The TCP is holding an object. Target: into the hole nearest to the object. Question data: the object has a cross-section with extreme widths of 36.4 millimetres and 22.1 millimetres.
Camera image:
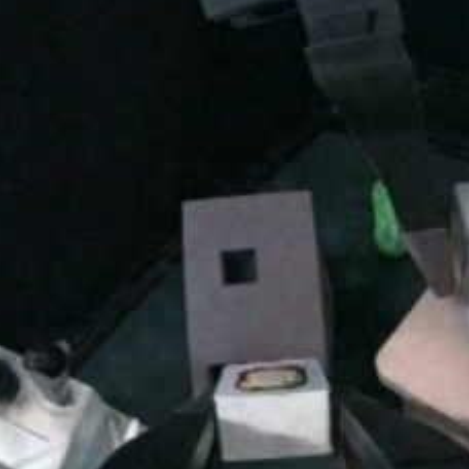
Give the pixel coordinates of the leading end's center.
(272, 388)
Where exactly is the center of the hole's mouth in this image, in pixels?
(247, 387)
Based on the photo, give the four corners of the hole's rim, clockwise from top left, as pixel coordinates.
(206, 364), (285, 359), (289, 408), (211, 413)
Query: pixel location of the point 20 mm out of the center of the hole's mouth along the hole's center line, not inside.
(244, 392)
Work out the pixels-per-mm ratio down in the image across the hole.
2.0
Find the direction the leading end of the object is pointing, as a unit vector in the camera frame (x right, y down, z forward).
[-0.03, -0.15, 0.99]
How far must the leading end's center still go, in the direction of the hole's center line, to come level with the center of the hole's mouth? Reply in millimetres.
Hard to tell from nearly end-on: about 29 to 50 mm. A look from the side would help.
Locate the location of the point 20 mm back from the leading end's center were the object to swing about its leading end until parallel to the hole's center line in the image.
(272, 394)
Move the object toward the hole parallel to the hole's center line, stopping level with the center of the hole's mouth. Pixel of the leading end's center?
(273, 379)
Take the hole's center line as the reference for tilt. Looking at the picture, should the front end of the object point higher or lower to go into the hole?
lower
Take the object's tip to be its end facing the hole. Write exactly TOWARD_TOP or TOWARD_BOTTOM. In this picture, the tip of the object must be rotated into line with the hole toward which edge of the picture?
TOWARD_BOTTOM
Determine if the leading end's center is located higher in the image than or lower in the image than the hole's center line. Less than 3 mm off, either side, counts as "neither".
higher
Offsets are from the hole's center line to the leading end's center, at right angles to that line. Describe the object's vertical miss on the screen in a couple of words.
Too far up
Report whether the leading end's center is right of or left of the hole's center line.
right
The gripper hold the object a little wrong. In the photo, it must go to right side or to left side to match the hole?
Left side
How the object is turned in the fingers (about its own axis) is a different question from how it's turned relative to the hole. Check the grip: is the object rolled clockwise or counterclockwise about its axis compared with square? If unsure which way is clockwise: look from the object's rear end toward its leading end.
counterclockwise
